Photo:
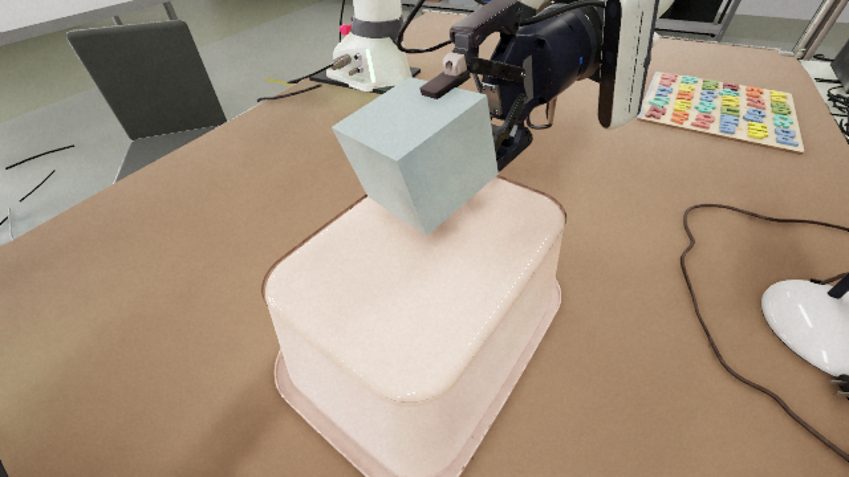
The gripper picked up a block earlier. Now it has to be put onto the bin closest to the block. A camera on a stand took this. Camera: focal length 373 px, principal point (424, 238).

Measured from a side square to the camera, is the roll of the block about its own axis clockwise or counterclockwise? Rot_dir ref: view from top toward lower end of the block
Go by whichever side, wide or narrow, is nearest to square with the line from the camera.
counterclockwise
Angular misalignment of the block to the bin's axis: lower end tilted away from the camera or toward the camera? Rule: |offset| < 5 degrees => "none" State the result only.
none
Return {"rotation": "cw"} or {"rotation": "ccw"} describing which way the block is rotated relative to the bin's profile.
{"rotation": "cw"}
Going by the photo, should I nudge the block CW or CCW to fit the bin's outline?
Nudge it 12° CCW.
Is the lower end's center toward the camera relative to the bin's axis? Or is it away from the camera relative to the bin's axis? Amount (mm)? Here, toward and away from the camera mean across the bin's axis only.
32 mm away
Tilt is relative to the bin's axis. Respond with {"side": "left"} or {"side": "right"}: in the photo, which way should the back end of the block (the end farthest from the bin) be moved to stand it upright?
{"side": "right"}
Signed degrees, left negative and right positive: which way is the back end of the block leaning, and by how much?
-15°
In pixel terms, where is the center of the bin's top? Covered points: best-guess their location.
(426, 242)
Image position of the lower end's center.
(430, 186)
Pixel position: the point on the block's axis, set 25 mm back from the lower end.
(423, 165)
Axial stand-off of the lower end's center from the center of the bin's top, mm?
42 mm
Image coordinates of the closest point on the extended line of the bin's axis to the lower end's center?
(426, 208)
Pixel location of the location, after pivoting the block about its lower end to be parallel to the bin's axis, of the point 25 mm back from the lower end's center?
(430, 163)
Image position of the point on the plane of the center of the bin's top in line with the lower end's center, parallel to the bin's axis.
(431, 220)
